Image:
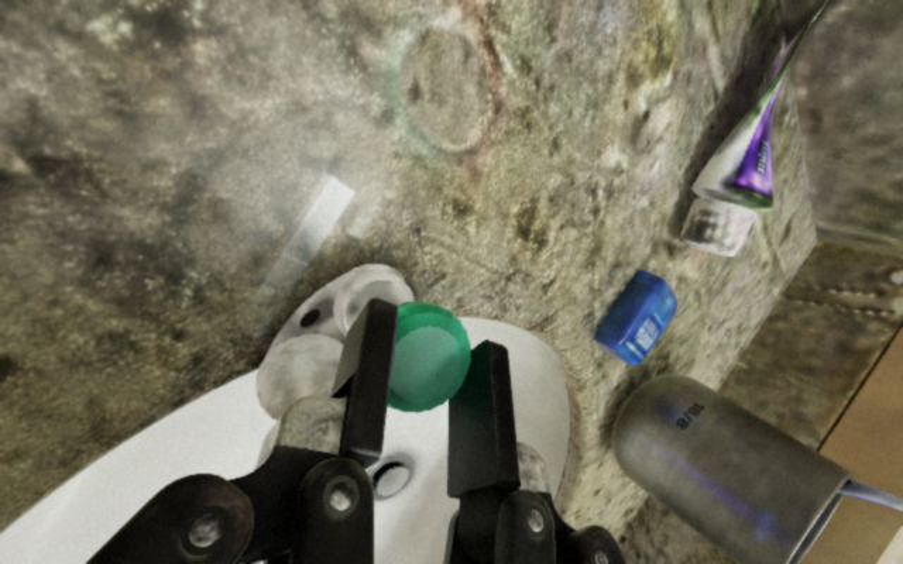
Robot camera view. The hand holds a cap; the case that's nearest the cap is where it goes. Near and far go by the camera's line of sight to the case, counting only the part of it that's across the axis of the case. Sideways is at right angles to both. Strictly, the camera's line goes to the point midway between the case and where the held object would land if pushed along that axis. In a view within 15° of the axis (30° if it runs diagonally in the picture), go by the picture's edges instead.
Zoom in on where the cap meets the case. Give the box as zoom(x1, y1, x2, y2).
zoom(290, 250, 480, 440)
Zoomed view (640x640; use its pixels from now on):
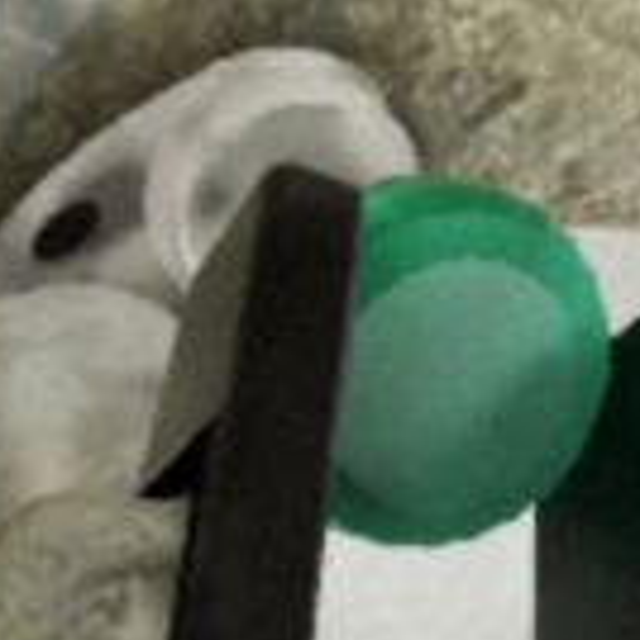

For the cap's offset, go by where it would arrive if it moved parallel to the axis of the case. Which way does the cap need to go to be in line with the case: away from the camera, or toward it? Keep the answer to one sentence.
It needs to go toward the camera.

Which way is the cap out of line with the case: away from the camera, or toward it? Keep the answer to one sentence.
It is out of line away from the camera.

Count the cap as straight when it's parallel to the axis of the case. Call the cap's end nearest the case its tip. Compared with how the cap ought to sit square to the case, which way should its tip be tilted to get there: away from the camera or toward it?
Toward it

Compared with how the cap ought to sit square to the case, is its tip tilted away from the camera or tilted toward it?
Away from the camera

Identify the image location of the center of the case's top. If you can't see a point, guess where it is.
[299, 213]

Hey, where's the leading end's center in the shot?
[417, 346]

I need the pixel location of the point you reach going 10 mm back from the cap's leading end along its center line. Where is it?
[456, 387]

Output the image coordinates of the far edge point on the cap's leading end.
[521, 461]

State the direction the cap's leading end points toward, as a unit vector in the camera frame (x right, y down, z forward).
[-0.40, -0.16, 0.90]

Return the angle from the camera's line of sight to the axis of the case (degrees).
33.1

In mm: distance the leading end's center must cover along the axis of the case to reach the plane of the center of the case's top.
24 mm

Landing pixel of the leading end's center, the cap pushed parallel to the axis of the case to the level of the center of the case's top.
[316, 232]

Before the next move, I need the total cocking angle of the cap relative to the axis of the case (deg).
14.1
